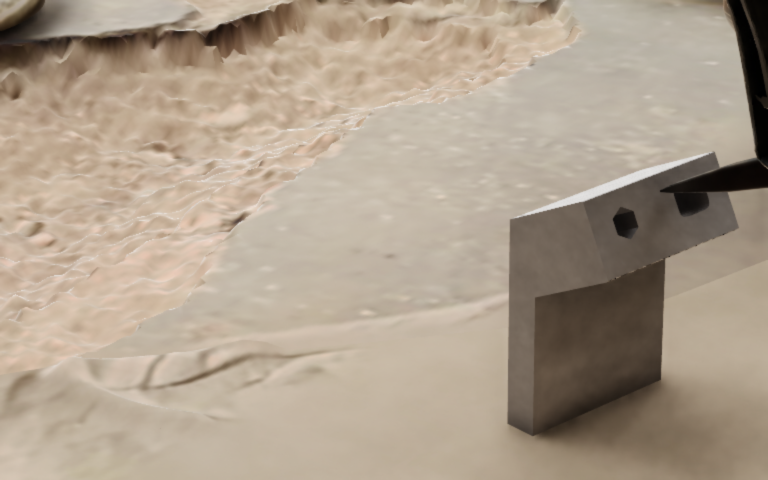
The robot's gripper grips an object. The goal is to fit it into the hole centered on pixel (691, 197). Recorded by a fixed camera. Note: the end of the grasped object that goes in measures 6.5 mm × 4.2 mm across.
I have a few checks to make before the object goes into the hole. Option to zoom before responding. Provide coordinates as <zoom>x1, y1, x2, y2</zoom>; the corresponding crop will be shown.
<zoom>560, 80, 760, 280</zoom>
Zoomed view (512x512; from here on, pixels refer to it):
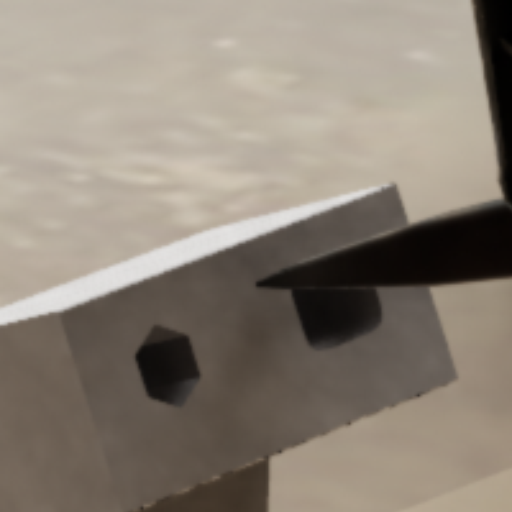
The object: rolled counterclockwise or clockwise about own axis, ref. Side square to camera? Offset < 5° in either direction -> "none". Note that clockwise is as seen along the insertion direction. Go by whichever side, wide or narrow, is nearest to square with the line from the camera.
counterclockwise
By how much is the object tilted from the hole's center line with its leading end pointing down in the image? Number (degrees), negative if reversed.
-3
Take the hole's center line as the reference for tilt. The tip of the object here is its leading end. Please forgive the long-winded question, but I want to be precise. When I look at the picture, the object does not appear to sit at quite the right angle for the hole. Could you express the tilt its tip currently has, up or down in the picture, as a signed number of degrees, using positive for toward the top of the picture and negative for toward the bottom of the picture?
+3°
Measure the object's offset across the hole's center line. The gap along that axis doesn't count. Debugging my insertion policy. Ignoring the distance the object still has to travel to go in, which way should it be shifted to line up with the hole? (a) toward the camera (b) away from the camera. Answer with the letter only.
b
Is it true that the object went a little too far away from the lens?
No
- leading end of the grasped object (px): [276, 276]
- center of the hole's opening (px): [336, 300]
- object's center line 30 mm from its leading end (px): [510, 236]
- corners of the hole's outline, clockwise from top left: [285, 274], [361, 244], [387, 326], [311, 356]
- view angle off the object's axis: 43°
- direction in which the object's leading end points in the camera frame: [-0.59, 0.10, 0.80]
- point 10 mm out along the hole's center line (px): [412, 282]
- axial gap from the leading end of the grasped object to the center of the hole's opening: 0.2 cm
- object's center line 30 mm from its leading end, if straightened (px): [509, 219]
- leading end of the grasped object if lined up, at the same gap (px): [348, 297]
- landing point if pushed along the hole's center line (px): [264, 279]
